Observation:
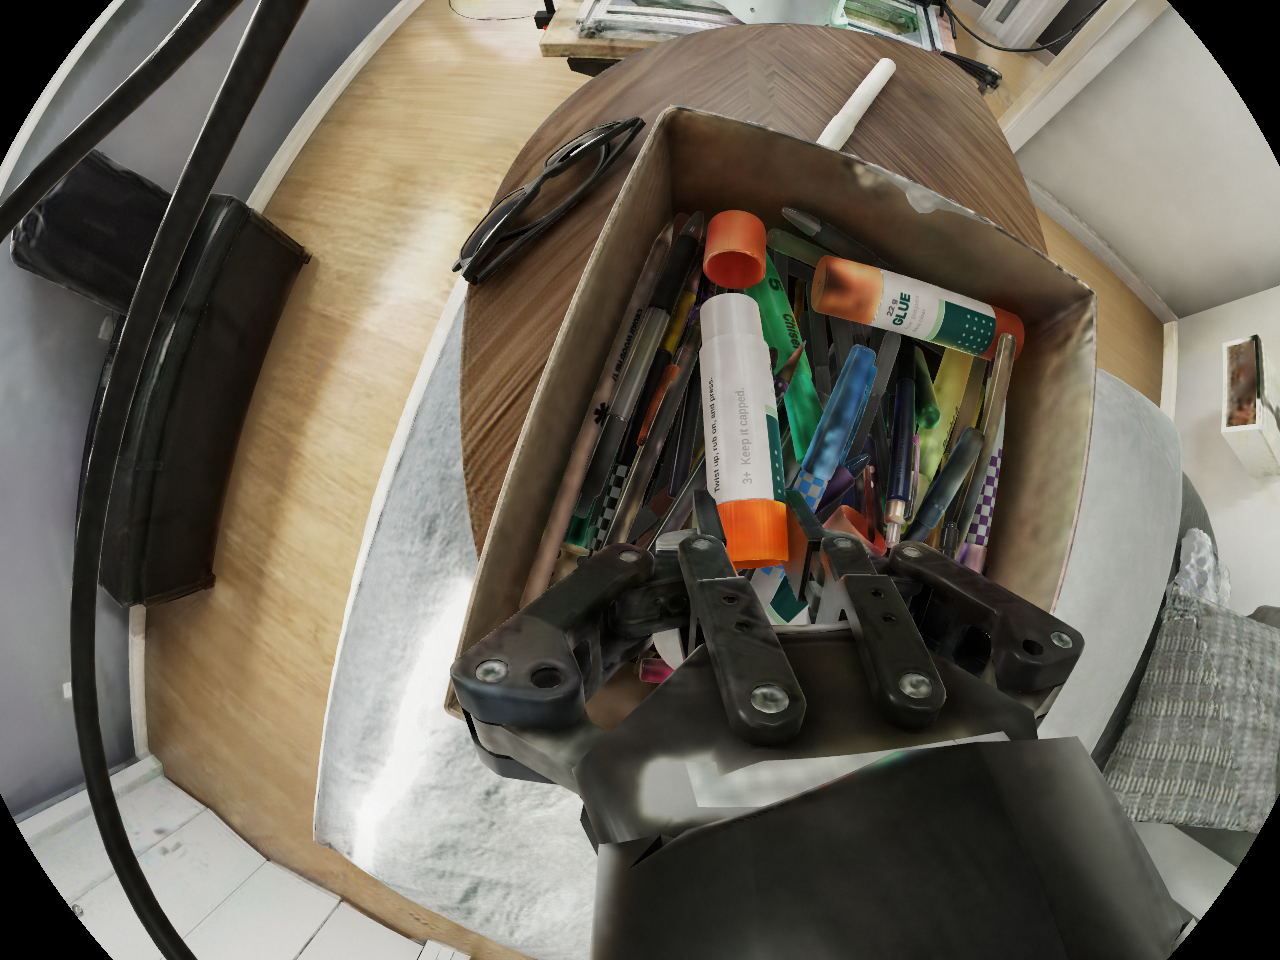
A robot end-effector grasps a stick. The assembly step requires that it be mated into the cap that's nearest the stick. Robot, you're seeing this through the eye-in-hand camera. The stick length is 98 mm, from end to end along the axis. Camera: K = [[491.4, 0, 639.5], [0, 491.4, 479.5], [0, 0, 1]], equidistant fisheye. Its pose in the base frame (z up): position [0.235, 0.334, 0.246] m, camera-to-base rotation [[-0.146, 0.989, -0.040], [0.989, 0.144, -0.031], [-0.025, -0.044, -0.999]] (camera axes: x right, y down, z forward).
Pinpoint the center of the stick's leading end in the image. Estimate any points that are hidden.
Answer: (729, 311)
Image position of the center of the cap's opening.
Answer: (734, 270)
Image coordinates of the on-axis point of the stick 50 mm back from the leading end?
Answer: (741, 426)
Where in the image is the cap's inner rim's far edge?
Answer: (733, 287)
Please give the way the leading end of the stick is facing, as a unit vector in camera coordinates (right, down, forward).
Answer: [-0.01, -0.96, 0.29]
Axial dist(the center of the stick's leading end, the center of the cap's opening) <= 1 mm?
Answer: No
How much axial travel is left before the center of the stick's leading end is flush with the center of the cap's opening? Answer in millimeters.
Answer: 22 mm
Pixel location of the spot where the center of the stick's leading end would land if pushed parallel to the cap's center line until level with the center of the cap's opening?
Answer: (732, 270)
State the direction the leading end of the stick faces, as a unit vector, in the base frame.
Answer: [-0.96, -0.15, -0.25]
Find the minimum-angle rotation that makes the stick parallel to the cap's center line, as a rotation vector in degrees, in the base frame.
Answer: [2, 2, -9]
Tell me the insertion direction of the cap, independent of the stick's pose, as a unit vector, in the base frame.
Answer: [-0.97, 0.00, -0.22]
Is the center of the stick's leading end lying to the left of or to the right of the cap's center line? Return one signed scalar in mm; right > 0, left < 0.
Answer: -1
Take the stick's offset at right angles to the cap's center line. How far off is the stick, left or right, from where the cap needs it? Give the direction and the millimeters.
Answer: 1 mm left
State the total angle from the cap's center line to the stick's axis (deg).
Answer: 9.0°
